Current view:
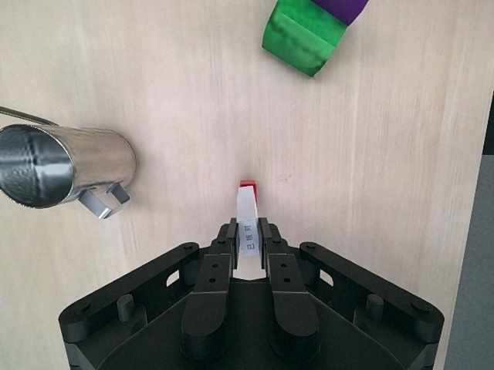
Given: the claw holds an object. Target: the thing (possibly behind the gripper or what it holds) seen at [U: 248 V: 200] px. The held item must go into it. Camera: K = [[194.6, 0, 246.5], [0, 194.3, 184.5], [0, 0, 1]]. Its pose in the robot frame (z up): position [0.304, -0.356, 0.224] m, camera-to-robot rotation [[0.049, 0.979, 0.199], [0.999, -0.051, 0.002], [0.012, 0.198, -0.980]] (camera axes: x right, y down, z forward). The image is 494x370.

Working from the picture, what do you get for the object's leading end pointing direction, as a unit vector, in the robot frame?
[-0.19, 0.01, -0.98]
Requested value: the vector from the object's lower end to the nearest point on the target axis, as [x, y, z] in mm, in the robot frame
[0.4, 0.3, 0.0]
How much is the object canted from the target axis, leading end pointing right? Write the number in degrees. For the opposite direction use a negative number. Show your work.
Leading end at [248, 201]
50 mm back along its center line: [249, 229]
If it were straight, that would be at [249, 218]
The difference has a component of 1.0 px left
At about 1.23 px/mm, that's 1.0 / 1.23 = 0.8 mm
Its tail end leans asin(0.8 / 50) = 1° that way, so its leading end points right
So: 1
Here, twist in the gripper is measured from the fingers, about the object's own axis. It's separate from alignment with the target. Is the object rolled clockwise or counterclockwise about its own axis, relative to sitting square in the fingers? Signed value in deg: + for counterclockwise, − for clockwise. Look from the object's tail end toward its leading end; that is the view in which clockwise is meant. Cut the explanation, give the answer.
9
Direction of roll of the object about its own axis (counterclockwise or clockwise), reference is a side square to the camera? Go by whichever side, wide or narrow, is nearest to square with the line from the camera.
counterclockwise
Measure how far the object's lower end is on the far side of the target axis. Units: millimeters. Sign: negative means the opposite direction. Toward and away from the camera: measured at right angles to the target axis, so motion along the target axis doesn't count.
-0.4
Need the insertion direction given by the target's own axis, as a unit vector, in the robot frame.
[0.00, 0.00, -1.00]
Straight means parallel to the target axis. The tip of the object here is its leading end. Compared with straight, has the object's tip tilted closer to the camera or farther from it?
Closer to the camera.
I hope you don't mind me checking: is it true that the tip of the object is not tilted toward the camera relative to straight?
No
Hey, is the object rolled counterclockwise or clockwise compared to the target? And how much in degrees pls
counterclockwise, 8°
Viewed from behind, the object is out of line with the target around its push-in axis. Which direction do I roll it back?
Clockwise
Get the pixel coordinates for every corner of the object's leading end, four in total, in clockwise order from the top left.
[238, 187], [252, 185], [257, 214], [243, 216]
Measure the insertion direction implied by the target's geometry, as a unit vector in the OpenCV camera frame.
[-0.01, -0.20, 0.98]
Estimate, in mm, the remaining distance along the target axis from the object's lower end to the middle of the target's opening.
Can't tell exactly at this size: probably 0 to 11 mm. A closer look would settle it.
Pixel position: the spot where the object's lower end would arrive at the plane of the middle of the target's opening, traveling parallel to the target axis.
[248, 200]
